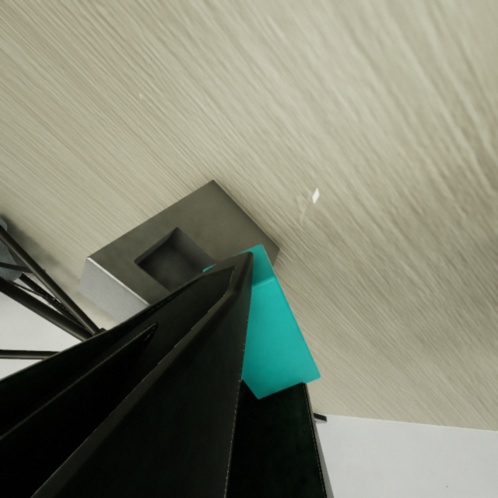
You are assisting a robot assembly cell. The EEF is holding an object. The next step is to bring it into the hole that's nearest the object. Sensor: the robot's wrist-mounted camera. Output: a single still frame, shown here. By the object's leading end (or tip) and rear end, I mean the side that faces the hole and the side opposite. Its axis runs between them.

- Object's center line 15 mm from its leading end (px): (264, 319)
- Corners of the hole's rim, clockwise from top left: (132, 261), (177, 226), (248, 291), (227, 338)
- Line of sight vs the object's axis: 72°
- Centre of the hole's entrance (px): (200, 279)
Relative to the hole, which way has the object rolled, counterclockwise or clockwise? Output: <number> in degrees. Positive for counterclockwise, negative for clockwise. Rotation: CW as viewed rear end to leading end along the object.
+3
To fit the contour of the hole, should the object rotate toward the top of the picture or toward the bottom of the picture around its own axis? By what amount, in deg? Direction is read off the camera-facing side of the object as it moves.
3° up
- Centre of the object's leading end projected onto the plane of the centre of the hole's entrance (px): (209, 340)
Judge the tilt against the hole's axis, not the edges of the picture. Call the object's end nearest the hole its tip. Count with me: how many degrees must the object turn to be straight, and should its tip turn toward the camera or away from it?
35 degrees, away from the camera.
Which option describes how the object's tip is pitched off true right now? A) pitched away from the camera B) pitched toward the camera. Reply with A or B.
B
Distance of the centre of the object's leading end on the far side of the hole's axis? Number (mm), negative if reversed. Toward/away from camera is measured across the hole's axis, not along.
-9.7
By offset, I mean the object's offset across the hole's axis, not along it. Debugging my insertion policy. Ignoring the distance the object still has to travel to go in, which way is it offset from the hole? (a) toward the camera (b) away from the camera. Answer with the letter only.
a
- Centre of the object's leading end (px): (230, 334)
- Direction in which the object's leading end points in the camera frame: [-0.91, 0.41, 0.08]
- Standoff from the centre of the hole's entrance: 16.1 mm
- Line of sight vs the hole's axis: 35°
